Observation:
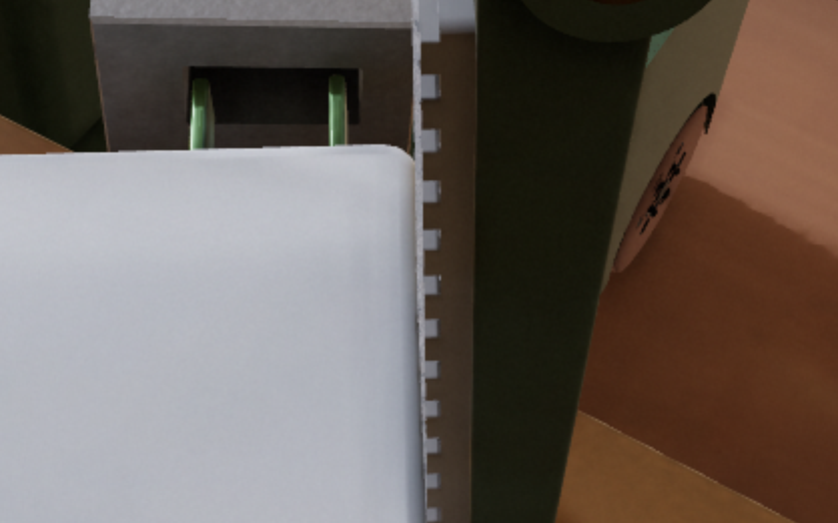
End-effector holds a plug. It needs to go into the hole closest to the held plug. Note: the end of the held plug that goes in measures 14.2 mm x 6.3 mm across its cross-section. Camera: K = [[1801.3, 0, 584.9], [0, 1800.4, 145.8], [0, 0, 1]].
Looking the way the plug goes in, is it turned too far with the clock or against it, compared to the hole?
Against it

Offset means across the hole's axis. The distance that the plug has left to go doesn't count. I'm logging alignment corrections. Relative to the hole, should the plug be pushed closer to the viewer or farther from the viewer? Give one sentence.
It should be pushed farther from the viewer.
